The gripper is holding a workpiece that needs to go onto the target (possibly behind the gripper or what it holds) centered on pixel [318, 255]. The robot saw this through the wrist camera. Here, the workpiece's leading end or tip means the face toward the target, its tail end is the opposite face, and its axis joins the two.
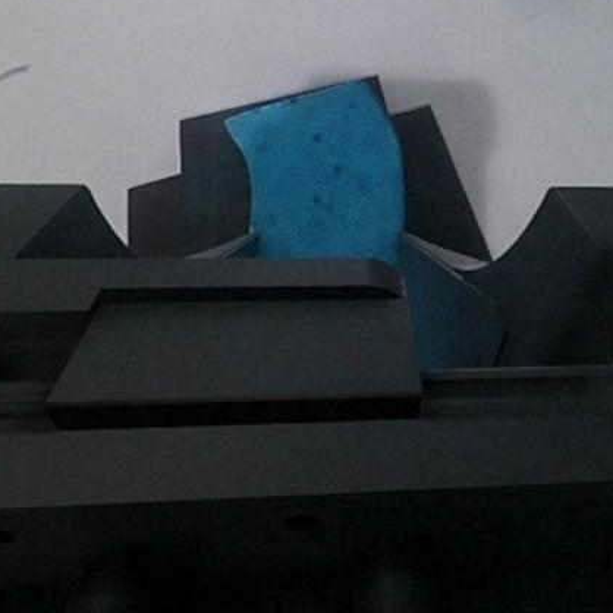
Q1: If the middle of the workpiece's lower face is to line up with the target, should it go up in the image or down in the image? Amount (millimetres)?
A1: 10.3 mm down
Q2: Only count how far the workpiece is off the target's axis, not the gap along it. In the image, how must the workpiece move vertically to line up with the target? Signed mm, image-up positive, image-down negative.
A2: -10.3 mm
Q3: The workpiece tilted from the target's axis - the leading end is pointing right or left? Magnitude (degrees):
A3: 1° right
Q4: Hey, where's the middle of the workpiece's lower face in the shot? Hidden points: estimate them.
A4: [326, 227]
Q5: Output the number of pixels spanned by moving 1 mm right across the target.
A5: 2.3
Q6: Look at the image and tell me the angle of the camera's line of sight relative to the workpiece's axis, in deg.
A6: 6
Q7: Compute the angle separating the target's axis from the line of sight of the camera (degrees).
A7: 2
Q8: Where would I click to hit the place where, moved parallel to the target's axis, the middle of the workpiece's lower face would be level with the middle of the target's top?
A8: [325, 229]
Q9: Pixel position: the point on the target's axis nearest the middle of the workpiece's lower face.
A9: [319, 254]
